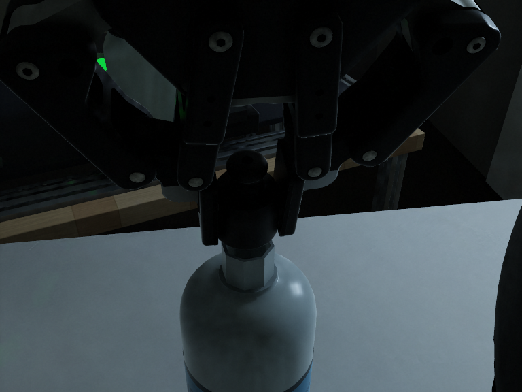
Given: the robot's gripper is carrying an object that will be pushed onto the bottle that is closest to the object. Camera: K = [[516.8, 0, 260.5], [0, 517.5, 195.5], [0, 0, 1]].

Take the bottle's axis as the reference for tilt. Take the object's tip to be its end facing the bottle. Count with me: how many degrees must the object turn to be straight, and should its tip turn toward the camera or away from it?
11 degrees, toward the camera.
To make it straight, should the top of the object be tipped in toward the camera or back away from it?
It should be tipped 11 degrees back away from the camera.
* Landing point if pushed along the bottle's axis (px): (245, 236)
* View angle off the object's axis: 41°
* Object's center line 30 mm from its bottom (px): (246, 173)
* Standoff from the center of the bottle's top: 6 mm
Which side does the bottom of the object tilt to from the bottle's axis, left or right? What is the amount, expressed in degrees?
Left, 2°
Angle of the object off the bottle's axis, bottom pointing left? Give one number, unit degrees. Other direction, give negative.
2
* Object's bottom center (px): (245, 225)
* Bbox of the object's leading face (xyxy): [212, 201, 277, 251]
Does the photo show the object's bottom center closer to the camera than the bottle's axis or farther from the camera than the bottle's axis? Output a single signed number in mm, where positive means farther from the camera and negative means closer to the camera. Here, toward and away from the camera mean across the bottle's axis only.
5
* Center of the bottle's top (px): (247, 243)
